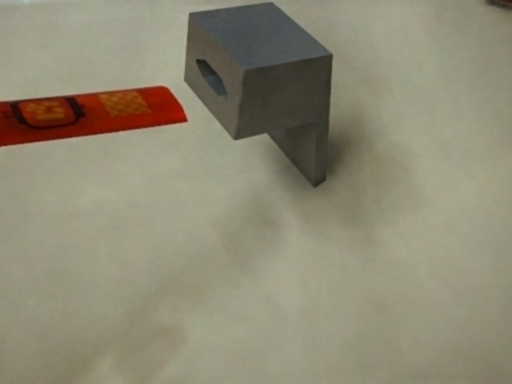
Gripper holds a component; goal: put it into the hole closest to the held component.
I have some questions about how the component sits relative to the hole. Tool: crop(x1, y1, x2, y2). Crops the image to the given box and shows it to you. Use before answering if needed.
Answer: crop(0, 0, 310, 310)
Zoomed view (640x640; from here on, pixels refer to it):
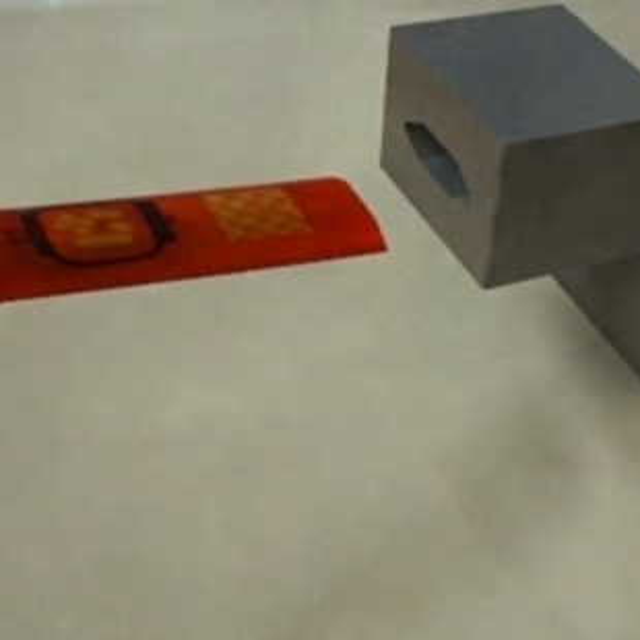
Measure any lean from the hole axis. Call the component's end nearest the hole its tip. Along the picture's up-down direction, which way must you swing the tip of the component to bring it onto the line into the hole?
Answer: Upward
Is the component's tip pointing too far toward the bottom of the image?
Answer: Yes
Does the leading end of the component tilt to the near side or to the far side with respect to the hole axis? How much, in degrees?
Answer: 3° to the far side
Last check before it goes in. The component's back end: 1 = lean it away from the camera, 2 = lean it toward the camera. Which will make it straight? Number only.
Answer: 1
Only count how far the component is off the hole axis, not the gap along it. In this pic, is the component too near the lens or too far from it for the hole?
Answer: Too far
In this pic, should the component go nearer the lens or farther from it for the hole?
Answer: Nearer
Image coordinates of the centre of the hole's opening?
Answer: [437, 160]
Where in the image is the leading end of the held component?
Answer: [361, 211]
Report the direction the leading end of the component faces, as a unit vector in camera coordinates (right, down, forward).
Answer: [0.84, -0.17, 0.52]
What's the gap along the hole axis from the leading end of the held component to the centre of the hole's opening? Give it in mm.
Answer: 14 mm
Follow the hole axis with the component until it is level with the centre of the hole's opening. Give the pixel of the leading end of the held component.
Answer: [433, 196]
